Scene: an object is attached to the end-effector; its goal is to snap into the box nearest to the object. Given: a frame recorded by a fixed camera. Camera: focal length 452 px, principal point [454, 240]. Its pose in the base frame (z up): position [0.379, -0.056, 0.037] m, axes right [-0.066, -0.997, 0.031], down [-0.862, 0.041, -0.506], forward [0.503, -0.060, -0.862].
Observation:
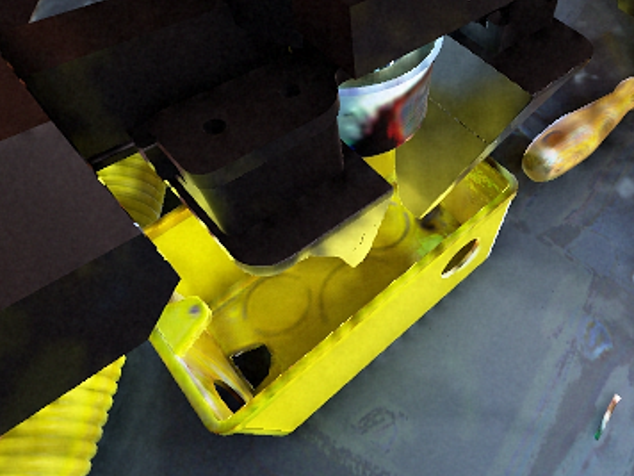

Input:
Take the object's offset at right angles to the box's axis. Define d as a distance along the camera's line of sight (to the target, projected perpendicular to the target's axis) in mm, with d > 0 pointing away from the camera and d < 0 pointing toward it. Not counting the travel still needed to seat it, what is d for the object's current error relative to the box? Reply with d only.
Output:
11
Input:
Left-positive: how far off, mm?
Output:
-17 mm
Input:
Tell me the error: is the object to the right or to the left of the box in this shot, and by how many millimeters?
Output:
To the right, 17 millimeters
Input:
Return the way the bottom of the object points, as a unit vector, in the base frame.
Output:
[0.06, 0.00, -1.00]
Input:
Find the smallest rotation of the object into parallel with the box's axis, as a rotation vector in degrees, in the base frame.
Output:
[0, 3, 0]
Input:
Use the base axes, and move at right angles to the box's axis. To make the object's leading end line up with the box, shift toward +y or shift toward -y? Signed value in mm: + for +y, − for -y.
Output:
13
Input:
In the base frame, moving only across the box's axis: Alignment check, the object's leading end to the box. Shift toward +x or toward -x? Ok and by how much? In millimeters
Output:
15 mm -x
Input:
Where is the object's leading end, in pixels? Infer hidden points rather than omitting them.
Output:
[354, 99]
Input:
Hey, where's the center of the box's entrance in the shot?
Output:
[325, 217]
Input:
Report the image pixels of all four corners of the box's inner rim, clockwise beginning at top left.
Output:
[107, 257], [390, 84], [515, 181], [222, 424]
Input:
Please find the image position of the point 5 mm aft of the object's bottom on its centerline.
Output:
[351, 85]
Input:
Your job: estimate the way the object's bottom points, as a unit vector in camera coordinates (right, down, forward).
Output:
[-0.04, 0.46, 0.89]
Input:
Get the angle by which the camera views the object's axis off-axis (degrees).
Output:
45
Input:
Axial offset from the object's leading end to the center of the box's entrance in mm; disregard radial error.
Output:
32 mm
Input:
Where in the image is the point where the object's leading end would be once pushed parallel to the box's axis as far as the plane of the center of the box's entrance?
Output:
[370, 175]
